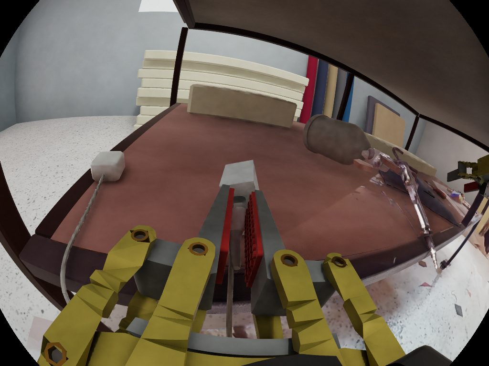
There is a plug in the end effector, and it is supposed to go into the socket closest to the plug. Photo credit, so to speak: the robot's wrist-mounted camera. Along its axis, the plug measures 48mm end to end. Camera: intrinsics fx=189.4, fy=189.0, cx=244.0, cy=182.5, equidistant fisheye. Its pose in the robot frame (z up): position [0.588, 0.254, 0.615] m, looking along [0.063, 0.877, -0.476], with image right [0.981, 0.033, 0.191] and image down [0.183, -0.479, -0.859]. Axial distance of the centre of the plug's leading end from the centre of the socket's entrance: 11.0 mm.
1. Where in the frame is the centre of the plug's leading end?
(238, 203)
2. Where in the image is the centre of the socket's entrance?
(237, 200)
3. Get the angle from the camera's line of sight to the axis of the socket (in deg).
34°
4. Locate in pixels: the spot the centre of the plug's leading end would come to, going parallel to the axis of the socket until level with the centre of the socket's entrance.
(239, 194)
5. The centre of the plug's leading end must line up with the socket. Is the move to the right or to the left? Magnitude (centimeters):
left, 0.1 cm
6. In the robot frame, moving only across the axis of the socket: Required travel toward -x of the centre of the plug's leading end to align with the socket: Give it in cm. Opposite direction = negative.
0.0
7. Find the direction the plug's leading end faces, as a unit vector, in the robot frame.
[-0.04, 1.00, 0.09]
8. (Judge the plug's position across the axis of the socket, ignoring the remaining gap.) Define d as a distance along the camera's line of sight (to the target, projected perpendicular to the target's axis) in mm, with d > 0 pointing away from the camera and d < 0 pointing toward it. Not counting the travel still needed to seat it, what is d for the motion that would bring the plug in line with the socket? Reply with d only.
6
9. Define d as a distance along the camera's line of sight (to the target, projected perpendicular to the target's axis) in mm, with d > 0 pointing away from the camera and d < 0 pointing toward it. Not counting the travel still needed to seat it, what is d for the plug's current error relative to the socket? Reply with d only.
-6
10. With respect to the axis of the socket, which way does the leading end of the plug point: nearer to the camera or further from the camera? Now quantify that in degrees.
nearer, 5°
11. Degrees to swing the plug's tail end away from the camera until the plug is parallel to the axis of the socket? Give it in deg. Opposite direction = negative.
-5
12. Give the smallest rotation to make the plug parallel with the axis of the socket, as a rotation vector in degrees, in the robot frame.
[-5, 0, -2]
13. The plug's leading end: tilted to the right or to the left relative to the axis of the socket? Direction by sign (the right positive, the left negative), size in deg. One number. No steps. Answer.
-2
